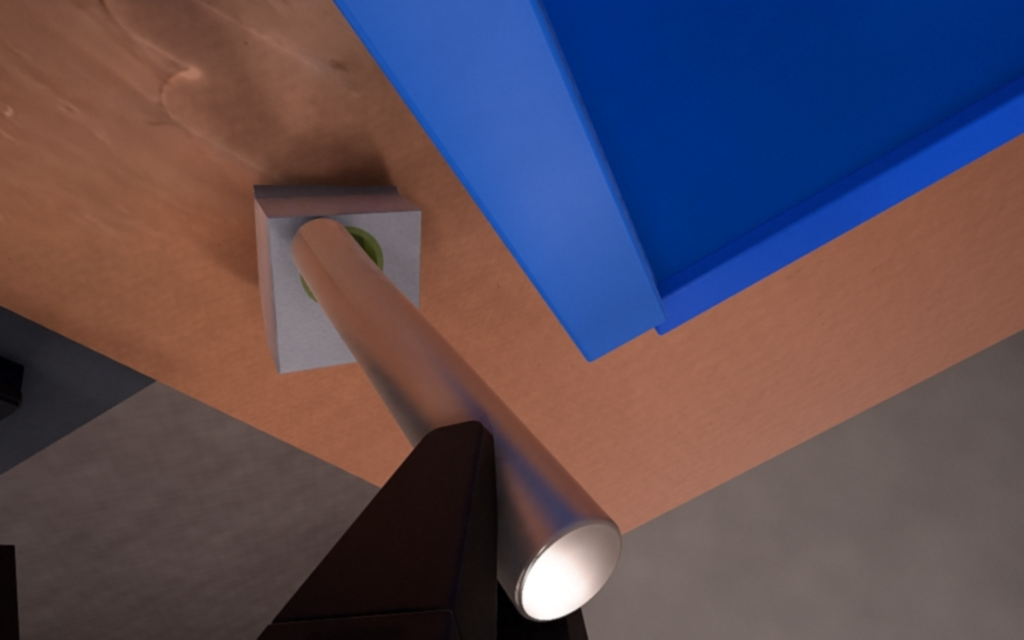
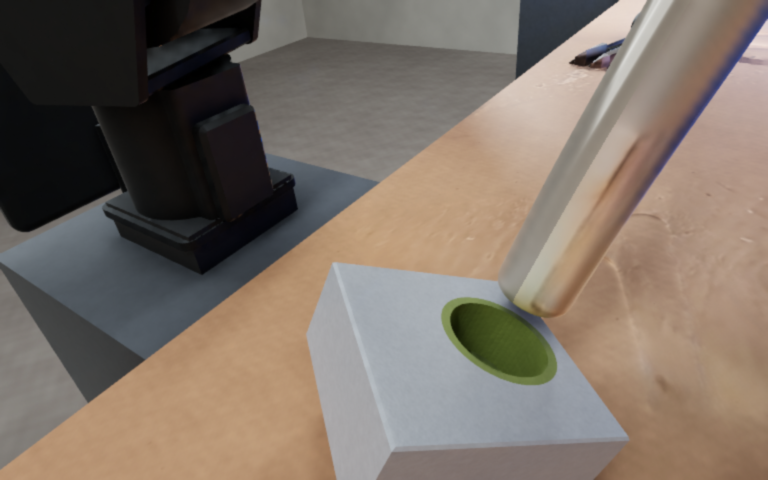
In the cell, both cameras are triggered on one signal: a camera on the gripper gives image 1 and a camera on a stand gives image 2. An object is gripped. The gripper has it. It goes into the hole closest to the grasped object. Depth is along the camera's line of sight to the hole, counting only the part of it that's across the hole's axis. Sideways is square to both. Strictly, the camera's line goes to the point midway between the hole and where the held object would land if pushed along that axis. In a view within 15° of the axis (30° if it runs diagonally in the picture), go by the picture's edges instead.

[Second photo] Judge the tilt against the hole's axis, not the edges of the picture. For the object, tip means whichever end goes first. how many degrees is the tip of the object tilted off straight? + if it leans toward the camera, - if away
-3°
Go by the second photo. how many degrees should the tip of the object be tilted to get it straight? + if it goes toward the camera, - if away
+3°
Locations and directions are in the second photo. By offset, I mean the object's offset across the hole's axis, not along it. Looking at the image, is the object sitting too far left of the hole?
No
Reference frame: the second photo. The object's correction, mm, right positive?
-1 mm
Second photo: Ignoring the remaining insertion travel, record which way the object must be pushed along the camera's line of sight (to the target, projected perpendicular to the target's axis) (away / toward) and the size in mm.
Toward, 14 mm
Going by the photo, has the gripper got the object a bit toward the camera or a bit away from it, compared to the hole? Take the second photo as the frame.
A bit away from the camera, 14 mm.
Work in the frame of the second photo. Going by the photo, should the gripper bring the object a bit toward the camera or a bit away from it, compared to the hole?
A bit toward the camera, 14 mm.
